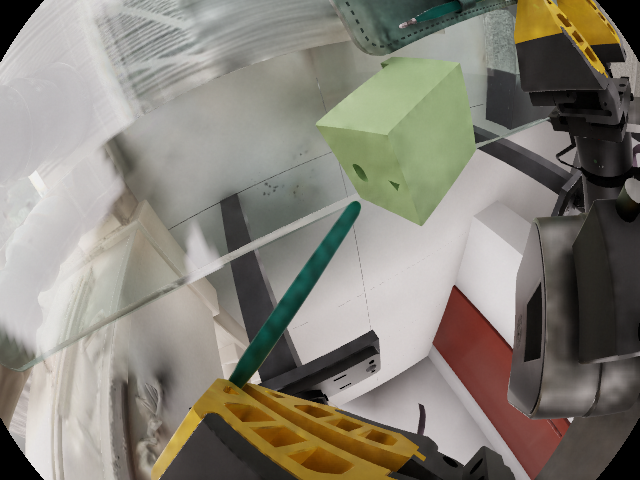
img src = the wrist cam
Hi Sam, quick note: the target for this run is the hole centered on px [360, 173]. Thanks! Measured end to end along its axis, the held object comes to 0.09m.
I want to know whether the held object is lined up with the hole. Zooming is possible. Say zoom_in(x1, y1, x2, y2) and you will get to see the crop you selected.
zoom_in(240, 140, 410, 310)
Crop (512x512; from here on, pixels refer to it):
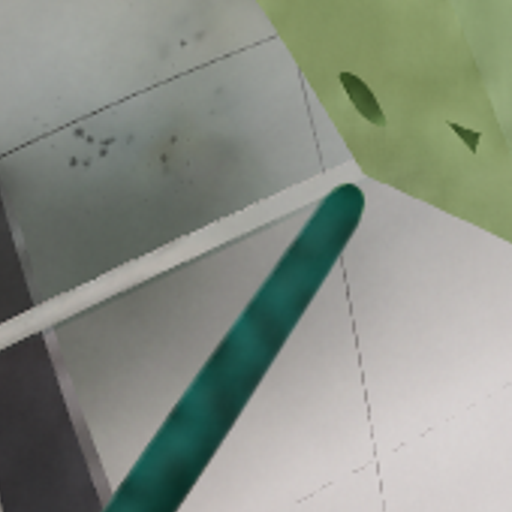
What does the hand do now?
Swing the held object's tail end 8.4° left, pivoting on its leading end. Move the held object 5.8 mm left and 2.8 mm toward the camera. Then guide it straight in.
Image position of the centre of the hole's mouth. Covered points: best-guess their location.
[363, 99]
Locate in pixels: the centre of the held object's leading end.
[355, 189]
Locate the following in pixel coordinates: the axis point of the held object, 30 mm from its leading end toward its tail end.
[196, 428]
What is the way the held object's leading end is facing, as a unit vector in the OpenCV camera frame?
[0.55, -0.83, 0.09]
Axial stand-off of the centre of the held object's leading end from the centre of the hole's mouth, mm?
7.1 mm
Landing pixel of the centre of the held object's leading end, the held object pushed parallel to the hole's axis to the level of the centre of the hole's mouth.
[396, 143]
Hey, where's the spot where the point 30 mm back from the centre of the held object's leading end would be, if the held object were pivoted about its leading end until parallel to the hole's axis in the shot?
[162, 401]
